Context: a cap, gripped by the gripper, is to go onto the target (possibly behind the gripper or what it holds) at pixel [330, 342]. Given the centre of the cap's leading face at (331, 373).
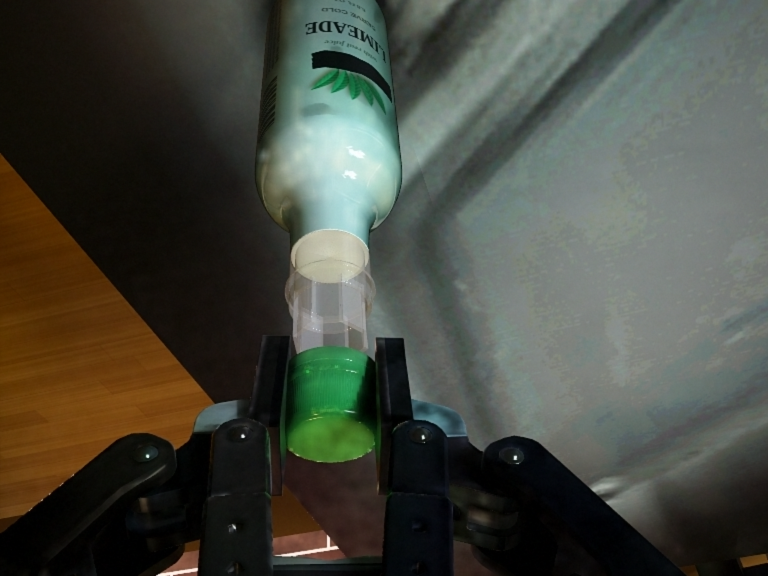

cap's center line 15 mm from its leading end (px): (331, 423)
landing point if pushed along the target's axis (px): (331, 347)
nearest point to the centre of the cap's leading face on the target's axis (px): (331, 369)
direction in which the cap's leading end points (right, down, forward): [-0.05, -0.75, 0.66]
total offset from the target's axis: 2.0 mm
